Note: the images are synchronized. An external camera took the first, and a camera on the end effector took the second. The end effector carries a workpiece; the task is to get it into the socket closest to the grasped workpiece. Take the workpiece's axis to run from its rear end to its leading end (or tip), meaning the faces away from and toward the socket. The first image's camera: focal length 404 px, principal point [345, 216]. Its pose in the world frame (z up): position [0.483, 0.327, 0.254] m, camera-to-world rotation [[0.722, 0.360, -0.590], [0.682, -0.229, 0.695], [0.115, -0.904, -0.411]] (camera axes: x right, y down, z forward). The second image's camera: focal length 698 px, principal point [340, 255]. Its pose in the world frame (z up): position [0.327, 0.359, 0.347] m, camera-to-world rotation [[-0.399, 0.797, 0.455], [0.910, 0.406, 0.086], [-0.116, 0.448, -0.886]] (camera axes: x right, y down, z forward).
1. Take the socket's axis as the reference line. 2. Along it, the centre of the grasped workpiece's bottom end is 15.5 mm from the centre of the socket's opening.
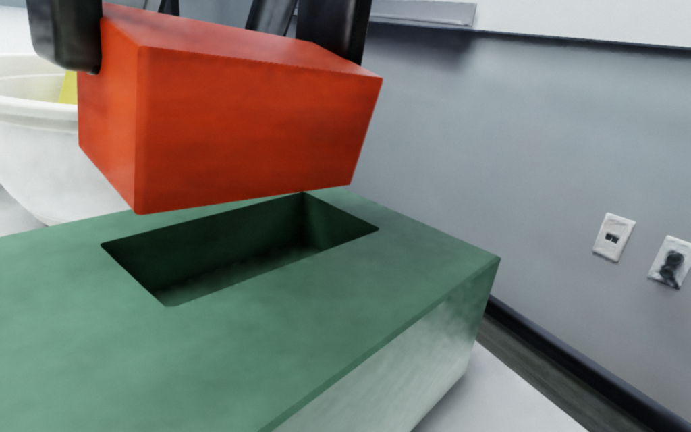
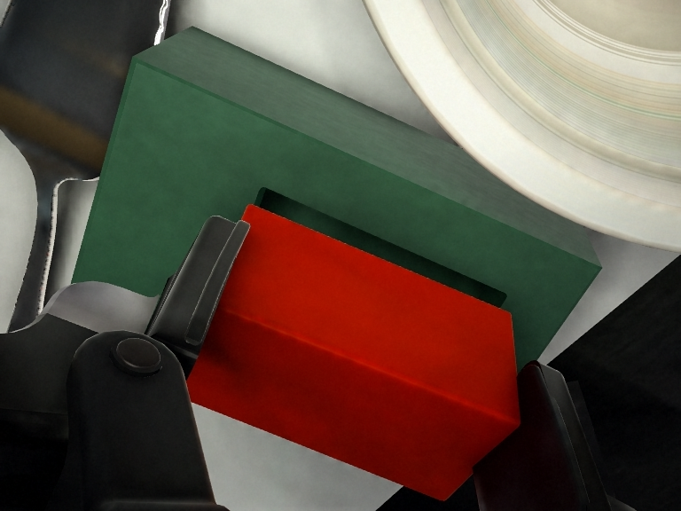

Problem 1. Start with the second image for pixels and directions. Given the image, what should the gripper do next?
Swing the workpiece's rear end 11.9 degrees to the near side, pivoting on its leading end. Shift the workpiece 7.6 mm to the far side. Then slide it straight in.
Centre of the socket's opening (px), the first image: [256, 235]
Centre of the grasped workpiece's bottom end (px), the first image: [233, 169]
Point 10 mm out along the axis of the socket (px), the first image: [257, 199]
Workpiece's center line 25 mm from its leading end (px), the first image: [252, 66]
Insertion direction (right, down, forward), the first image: [-0.11, 0.90, 0.41]
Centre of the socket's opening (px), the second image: [357, 297]
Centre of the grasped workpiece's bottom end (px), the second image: [356, 303]
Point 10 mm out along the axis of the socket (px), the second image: [353, 319]
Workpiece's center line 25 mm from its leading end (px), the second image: [339, 395]
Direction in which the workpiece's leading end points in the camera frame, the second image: [0.14, -0.62, 0.77]
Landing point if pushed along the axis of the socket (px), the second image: [362, 269]
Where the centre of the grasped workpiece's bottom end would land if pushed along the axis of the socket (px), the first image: [233, 226]
